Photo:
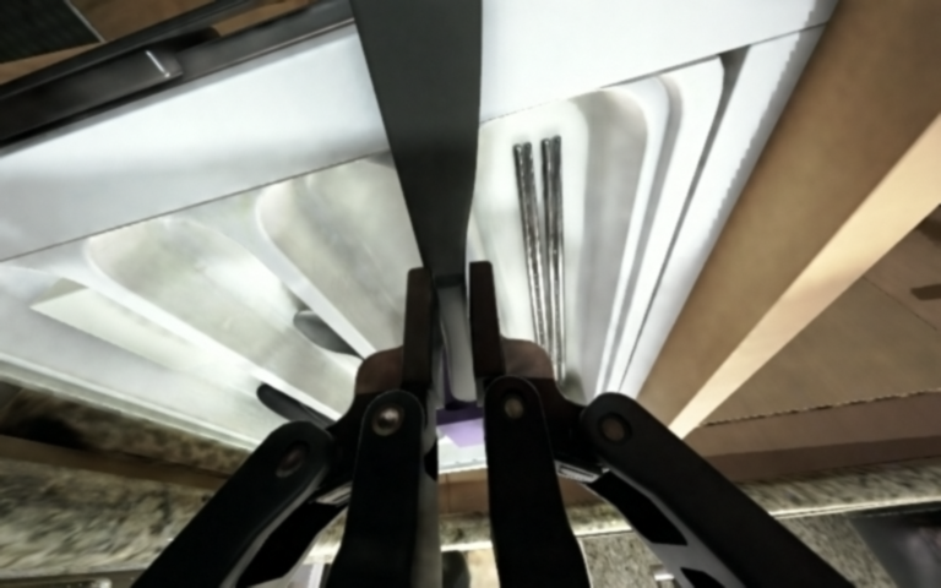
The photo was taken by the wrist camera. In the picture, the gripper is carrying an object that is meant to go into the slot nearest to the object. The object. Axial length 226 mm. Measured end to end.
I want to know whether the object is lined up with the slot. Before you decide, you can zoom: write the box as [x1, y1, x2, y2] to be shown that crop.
[400, 290, 540, 430]
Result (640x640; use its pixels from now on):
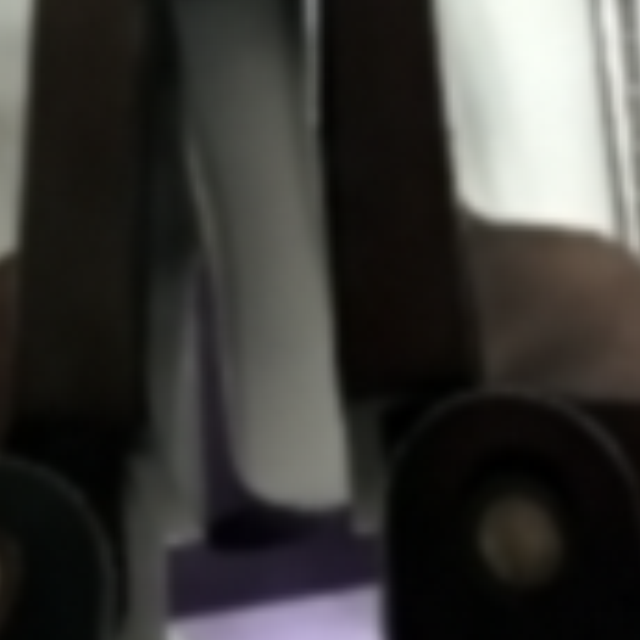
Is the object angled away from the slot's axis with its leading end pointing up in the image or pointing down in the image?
Up
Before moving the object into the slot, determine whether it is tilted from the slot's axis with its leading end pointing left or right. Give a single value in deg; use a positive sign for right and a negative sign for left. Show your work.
Leading end at x=320, y=495
50 mm back along its center line: x=296, y=338
If it were straight, that would be at x=207, y=324
The difference has a component of 87.1 px right
At about 8.99 px/mm, that's 87.1 / 8.99 = 9.7 mm
Its back end leans asin(9.7 / 50) = 11° that way, so its leading end points left
So: -11
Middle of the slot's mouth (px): x=272, y=524
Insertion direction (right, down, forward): [0.24, 0.63, 0.74]
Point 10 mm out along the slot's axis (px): x=252, y=498
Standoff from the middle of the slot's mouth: 9.3 mm
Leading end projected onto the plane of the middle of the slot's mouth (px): x=336, y=520
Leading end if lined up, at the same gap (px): x=254, y=500
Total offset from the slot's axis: 9.5 mm
